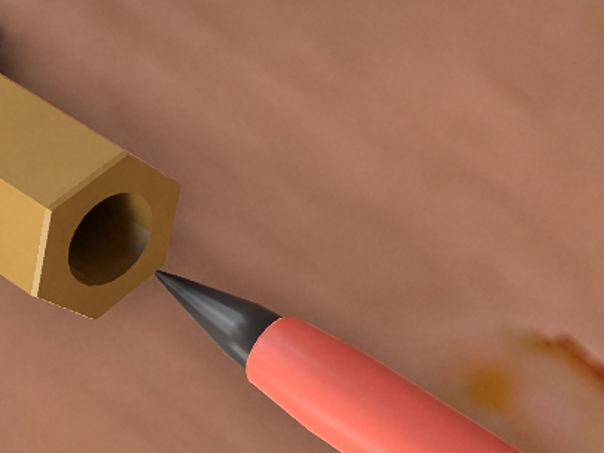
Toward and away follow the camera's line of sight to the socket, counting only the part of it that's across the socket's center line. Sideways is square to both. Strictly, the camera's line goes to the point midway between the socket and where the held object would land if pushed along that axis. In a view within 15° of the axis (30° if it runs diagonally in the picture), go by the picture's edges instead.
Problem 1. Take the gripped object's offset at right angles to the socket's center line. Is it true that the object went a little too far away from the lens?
Yes

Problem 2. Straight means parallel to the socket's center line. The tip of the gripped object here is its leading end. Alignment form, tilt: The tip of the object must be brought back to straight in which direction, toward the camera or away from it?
The tip must be brought back 10.5° away from the camera.
